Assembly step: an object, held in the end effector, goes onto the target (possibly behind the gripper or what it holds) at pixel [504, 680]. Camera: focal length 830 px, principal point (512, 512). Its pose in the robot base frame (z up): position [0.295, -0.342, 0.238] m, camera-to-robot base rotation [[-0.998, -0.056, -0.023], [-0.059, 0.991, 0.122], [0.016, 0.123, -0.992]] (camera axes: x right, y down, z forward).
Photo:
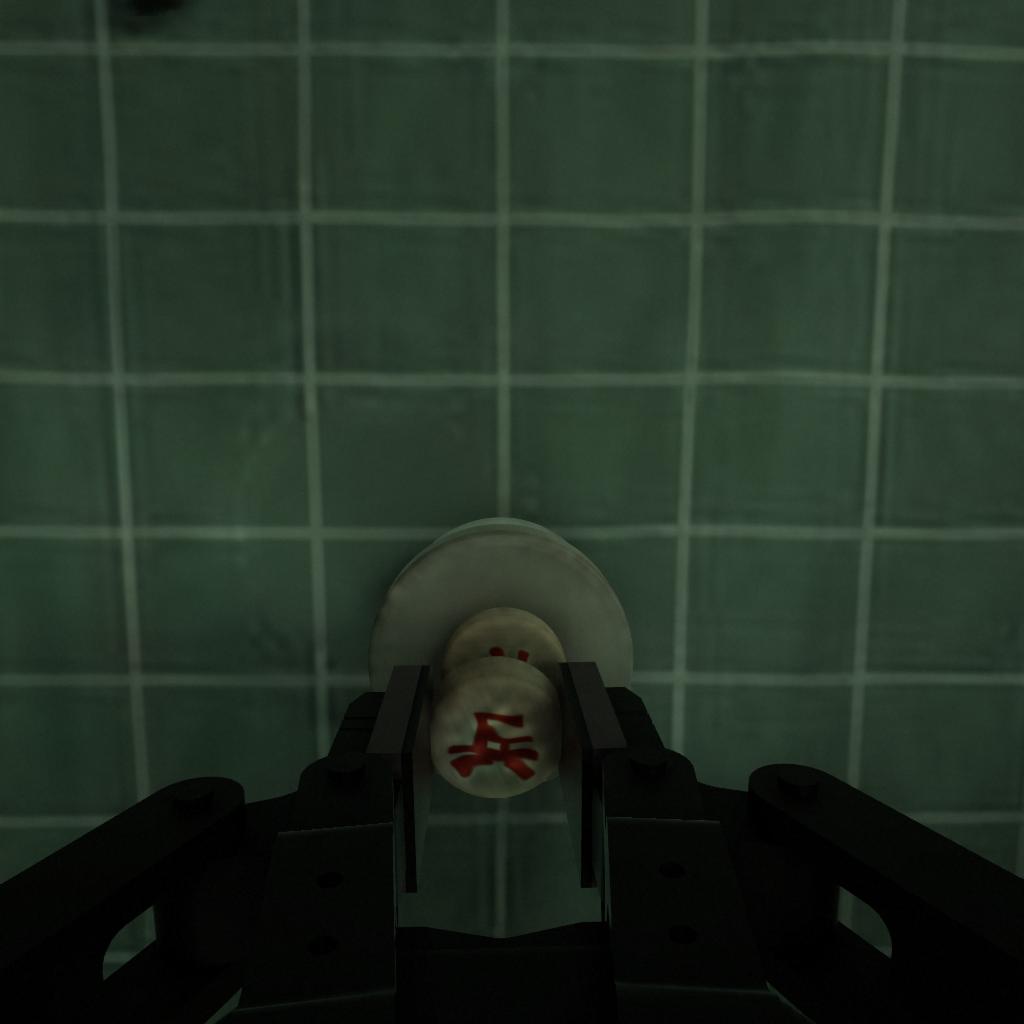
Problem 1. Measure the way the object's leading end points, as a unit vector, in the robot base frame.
[0.02, -0.19, -0.98]
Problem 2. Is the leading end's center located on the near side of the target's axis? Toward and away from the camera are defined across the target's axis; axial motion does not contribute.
no
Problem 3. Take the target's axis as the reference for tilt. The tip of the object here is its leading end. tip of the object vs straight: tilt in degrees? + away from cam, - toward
-11°
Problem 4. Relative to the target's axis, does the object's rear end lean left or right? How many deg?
1 deg right
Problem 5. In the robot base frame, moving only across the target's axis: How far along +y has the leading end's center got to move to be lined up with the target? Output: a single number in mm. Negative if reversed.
-5
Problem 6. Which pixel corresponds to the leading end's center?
(495, 712)
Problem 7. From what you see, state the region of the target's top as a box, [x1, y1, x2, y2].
[440, 618, 566, 740]
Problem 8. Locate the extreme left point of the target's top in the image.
(440, 681)
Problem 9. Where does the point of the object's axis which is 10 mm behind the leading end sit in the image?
(496, 742)
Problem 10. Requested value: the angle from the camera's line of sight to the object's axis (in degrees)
32
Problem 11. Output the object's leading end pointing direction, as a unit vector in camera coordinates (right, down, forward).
[-0.03, -0.31, 0.95]
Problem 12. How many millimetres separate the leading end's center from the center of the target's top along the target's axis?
5 mm
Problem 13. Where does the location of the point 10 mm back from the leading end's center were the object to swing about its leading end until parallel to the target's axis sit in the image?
(495, 732)
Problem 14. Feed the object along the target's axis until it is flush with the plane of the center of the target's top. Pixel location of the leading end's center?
(495, 702)
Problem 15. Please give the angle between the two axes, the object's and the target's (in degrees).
11
